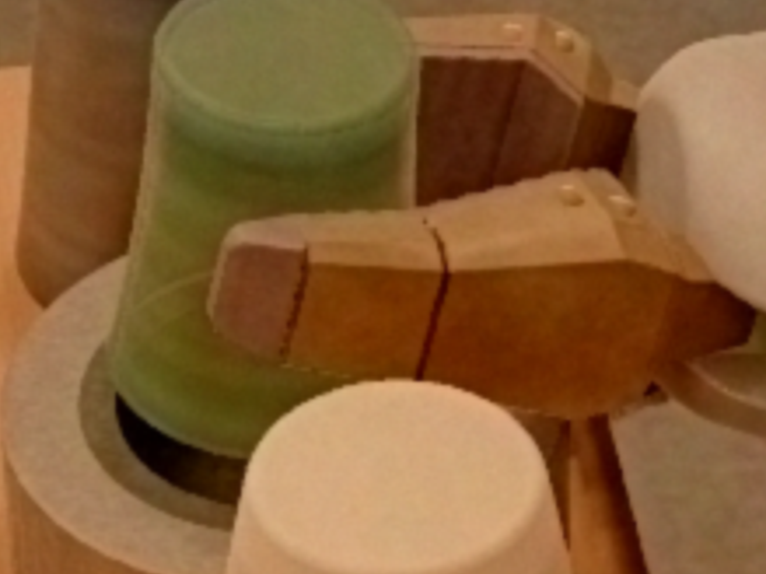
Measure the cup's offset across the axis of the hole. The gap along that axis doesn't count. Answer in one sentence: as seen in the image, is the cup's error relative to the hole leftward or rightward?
Its error is leftward.

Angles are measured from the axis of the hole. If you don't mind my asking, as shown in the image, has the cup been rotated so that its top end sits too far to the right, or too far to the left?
Its top end sits 5.0° too far to the right.

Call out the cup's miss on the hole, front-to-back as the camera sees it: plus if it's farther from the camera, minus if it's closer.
+5 mm

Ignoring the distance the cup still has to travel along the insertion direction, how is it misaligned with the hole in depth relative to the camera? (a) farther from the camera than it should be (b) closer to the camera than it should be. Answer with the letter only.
a

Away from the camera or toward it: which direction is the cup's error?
Away from the camera.
